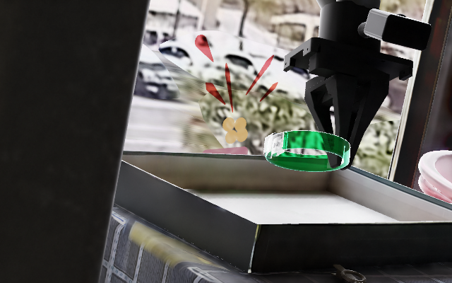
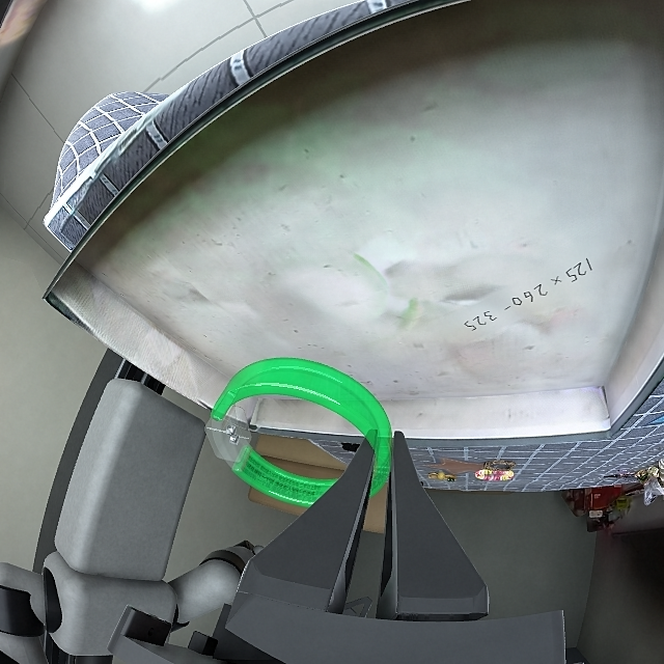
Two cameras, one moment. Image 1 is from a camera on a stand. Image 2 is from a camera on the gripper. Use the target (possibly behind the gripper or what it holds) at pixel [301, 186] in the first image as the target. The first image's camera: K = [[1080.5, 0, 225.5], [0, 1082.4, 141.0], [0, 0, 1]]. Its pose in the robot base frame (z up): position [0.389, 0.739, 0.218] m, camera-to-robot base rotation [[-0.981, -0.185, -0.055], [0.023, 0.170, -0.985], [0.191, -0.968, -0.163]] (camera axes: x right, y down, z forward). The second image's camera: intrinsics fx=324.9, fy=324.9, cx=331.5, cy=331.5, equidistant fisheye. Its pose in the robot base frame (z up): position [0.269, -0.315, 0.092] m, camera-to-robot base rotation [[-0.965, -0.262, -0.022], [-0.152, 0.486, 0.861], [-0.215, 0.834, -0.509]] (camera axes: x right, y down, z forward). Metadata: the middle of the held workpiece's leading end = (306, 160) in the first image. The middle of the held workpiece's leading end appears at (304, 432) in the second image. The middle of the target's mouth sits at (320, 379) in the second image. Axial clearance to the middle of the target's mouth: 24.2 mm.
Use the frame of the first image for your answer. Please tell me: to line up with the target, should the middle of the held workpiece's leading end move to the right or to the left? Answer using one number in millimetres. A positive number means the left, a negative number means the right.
-0.6
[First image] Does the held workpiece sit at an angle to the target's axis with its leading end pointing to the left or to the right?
Right
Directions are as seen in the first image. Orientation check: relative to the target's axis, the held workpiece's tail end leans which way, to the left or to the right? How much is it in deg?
7 deg left
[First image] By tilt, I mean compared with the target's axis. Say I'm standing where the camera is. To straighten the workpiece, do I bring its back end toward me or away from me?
Toward
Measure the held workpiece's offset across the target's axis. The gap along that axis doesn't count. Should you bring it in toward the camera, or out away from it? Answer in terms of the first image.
Out away from it
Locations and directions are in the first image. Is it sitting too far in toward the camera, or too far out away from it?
Too far in toward the camera
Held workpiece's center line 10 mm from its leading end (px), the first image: (307, 149)
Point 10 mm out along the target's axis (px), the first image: (304, 175)
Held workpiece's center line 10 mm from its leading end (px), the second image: (298, 451)
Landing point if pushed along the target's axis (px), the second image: (317, 380)
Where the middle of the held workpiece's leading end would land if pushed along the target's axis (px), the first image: (301, 186)
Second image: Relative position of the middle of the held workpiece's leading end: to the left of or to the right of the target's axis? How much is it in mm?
0.9 mm left
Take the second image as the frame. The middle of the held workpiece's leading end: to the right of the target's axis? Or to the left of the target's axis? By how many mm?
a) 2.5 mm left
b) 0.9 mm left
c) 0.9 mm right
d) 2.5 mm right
b
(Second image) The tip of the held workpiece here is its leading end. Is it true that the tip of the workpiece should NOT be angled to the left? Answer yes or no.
no
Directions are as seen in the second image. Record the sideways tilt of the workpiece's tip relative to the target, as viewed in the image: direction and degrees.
Right, 3°
